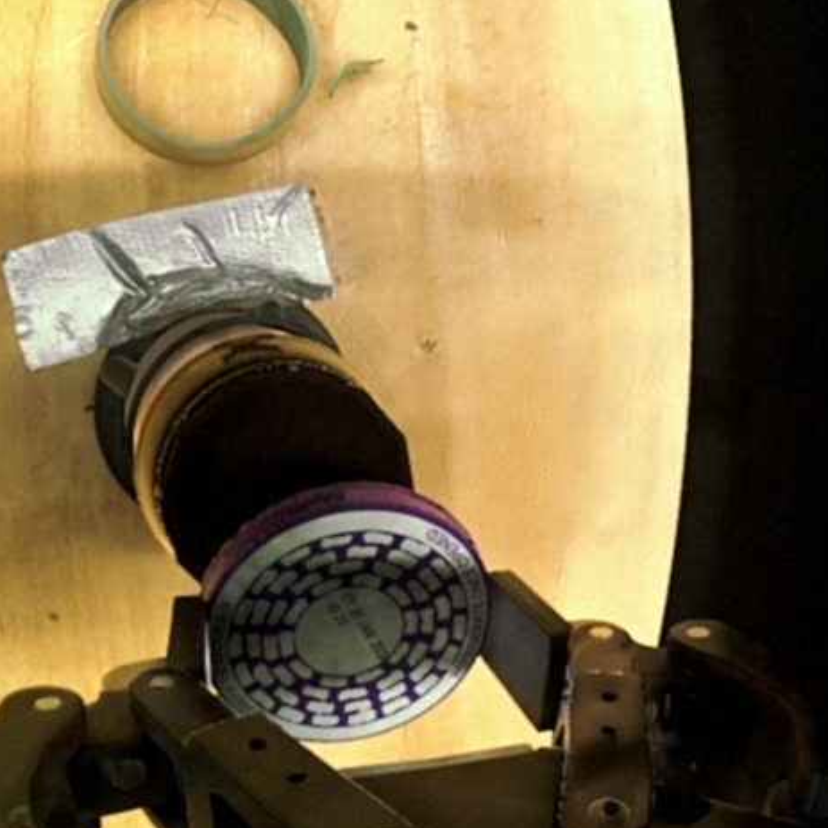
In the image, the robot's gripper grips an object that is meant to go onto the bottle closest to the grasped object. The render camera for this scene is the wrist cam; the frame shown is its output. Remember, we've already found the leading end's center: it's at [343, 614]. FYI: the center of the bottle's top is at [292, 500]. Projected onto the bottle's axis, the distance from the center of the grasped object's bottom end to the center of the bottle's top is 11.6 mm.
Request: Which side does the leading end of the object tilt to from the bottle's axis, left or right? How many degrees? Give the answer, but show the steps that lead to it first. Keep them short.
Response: Leading end at [343, 614]
10 mm back along its center line: [351, 641]
If it were straight, that would be at [355, 633]
The difference has a component of 2.8 px left
At about 4.44 px/mm, that's 2.8 / 4.44 = 0.6 mm
Its rear end leans asin(0.6 / 10) = 3° that way, so its leading end points right
Answer: right, 3°
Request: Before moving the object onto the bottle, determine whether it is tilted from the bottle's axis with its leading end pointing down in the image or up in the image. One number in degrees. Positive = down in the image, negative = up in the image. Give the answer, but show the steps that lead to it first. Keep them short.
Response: Leading end at [343, 614]
10 mm back along its center line: [351, 641]
If it were straight, that would be at [355, 633]
The difference has a component of 7.5 px down in the image
At about 4.11 px/mm, that's 7.5 / 4.11 = 1.8 mm
Its rear end leans asin(1.8 / 10) = 10° that way, so its leading end points up in the image
Answer: -10
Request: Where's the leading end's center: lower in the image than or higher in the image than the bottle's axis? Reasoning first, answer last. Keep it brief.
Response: Leading end at [343, 614], bottle at [292, 500]
Gap along the axis ≈ 11.6 mm
Pushed straight on, it lands at [331, 595]
Its miss has a component of 96.5 px down in the image
Scale that way ≈ 3.99 px/mm
Offset = 96.5 / 3.99 = 24.2 mm
Answer: lower
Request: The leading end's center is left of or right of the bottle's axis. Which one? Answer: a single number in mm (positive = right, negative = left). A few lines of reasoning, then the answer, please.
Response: Leading end at [343, 614], bottle at [292, 500]
Gap along the axis ≈ 11.6 mm
Pushed straight on, it lands at [331, 595]
Its miss has a component of 43.3 px right
Scale that way ≈ 4.13 px/mm
Offset = 43.3 / 4.13 = 10.5 mm
Answer: 10.5
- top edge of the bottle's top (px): [296, 369]
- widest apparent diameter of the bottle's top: 258 px
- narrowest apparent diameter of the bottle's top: 240 px
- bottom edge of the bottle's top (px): [288, 620]
